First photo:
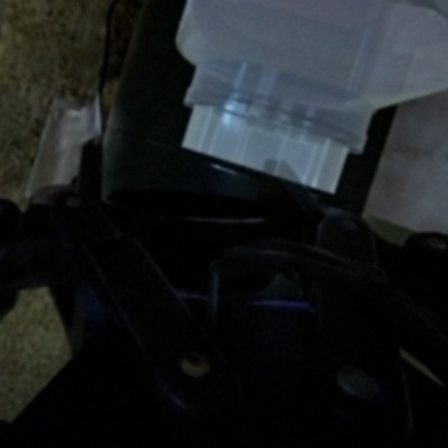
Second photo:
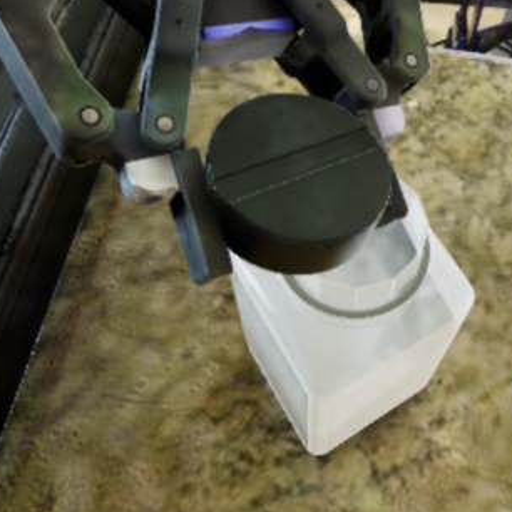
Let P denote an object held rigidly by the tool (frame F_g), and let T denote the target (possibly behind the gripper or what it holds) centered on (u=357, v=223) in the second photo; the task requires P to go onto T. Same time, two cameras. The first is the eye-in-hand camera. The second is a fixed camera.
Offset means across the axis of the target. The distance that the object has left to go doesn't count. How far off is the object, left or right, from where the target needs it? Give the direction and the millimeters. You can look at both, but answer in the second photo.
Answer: 21.9 mm left
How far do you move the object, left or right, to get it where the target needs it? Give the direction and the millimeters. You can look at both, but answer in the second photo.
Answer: 21.9 mm right
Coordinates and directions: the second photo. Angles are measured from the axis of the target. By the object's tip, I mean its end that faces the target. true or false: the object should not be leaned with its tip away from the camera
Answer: false
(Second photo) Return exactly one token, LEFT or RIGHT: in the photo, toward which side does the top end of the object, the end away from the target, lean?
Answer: RIGHT
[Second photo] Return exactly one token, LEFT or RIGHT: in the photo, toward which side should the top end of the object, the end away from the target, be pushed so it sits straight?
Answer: LEFT
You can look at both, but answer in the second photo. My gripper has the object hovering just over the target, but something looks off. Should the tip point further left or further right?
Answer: Further right.
